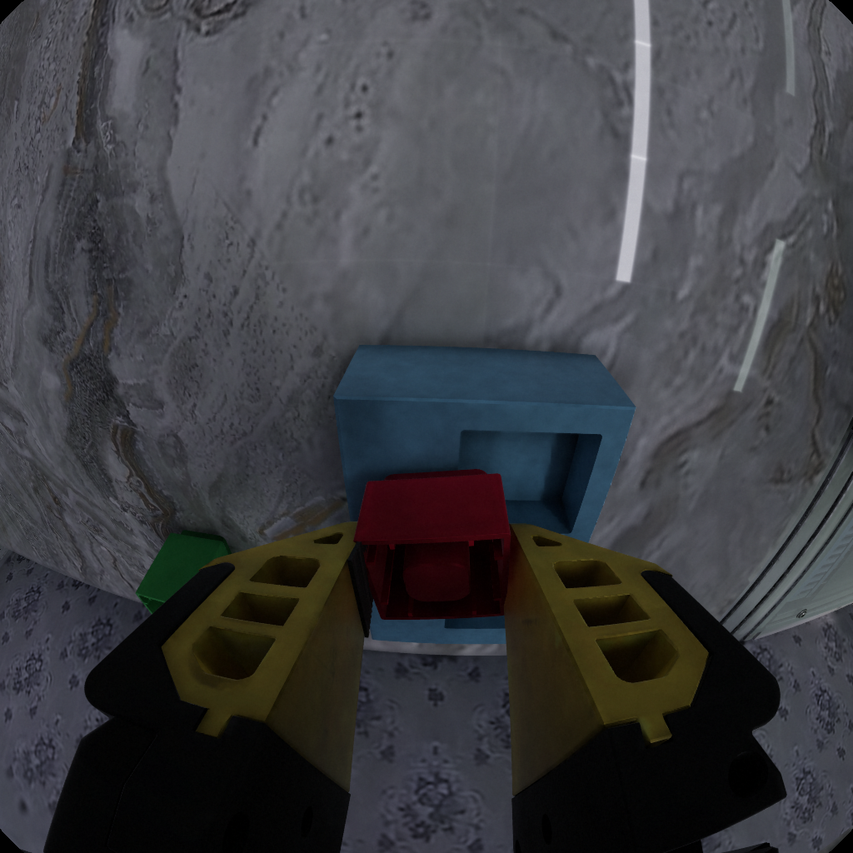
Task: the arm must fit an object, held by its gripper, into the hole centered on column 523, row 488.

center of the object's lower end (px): (439, 509)
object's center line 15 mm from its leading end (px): (438, 552)
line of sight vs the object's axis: 44 degrees
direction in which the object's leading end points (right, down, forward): [0.04, -0.54, 0.84]
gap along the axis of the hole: 1.5 mm
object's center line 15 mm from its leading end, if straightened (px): (437, 552)
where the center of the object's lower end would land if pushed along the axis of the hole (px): (439, 505)
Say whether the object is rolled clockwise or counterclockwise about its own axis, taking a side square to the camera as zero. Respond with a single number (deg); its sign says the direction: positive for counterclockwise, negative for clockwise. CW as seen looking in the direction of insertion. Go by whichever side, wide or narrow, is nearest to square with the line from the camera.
+6
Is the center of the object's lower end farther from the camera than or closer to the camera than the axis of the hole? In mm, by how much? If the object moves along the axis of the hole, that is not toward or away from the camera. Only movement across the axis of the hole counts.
3.0 mm farther
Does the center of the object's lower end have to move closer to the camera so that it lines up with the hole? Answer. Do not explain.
yes
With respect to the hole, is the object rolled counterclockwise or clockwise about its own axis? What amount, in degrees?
7 degrees counterclockwise
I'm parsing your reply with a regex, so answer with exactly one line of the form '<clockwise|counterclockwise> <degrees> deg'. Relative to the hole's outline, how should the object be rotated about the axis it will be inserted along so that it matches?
clockwise 7 deg
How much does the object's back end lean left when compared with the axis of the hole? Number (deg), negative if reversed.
0
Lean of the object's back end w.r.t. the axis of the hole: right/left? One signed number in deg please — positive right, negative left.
0
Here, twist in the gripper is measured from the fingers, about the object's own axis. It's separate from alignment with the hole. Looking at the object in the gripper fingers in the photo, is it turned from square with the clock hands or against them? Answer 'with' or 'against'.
against
